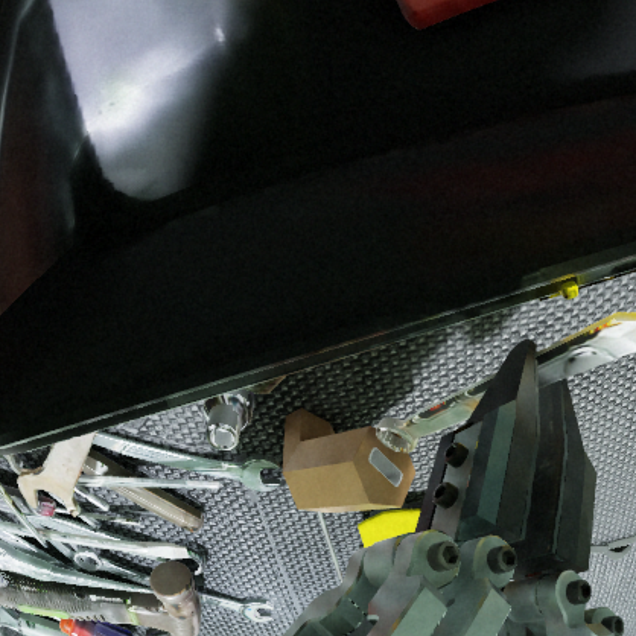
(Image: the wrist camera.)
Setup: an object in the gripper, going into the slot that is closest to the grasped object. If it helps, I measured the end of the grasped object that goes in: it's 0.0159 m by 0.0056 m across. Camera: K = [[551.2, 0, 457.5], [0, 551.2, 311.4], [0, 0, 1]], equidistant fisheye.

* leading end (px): (386, 439)
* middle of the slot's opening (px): (386, 467)
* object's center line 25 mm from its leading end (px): (423, 425)
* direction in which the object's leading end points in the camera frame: [-0.61, 0.38, 0.70]
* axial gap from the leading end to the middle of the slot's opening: 3 mm
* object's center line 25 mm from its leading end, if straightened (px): (436, 428)
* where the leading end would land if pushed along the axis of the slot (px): (380, 440)

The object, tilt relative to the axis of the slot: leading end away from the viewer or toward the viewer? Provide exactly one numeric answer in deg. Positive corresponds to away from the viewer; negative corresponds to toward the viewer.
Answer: 13

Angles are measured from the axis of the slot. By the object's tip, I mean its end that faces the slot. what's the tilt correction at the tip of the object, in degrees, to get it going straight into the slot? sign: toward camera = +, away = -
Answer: +13°

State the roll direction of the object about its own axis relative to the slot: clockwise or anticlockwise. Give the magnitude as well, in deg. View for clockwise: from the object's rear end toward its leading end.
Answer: 1 deg anticlockwise

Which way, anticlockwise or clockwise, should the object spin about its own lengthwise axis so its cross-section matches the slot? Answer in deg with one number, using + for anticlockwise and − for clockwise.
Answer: -1

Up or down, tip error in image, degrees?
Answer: Down 5°

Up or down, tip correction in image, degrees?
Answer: Up 5°

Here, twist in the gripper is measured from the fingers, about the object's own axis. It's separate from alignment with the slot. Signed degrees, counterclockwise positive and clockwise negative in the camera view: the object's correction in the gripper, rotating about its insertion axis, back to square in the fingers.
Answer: 5°

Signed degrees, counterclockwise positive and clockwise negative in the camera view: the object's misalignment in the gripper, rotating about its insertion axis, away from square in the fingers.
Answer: -5°

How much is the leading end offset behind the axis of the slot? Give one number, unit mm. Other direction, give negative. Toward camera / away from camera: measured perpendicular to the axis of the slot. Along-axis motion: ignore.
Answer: 0
